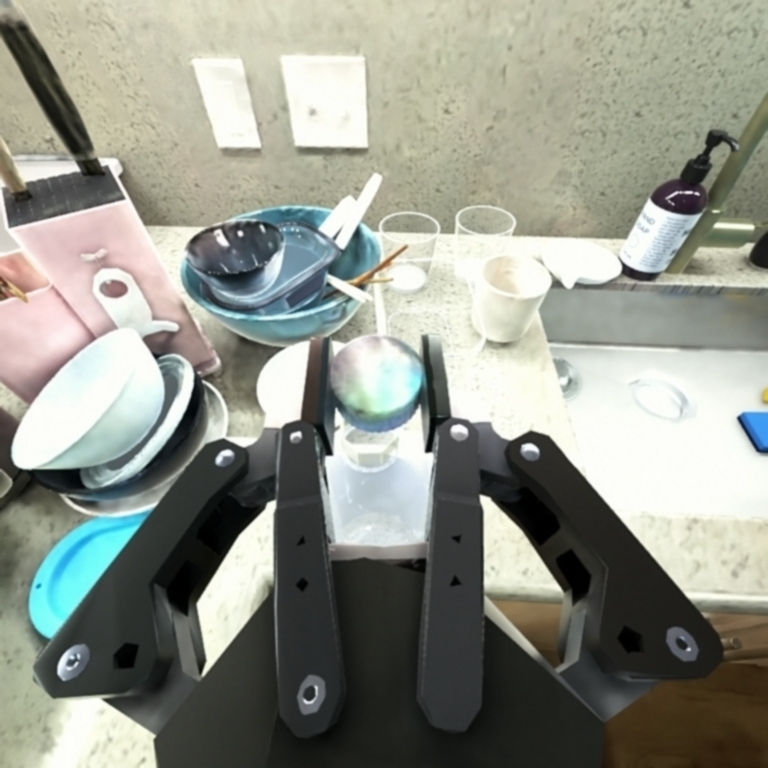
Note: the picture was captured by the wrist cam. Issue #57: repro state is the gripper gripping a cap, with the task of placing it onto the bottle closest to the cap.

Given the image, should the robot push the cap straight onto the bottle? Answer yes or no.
No. Swing the cap's tail end 9 degrees to the far side, pivoting on its leading end. Move the cap 4 mm left and 6 mm to the far side. Then guide it straight on.
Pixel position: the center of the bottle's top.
(369, 426)
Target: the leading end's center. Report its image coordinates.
(377, 392)
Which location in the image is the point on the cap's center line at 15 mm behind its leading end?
(377, 371)
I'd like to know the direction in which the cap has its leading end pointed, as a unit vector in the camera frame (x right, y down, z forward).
[-0.01, 0.50, 0.87]
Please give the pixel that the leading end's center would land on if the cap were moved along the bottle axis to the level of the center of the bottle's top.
(378, 438)
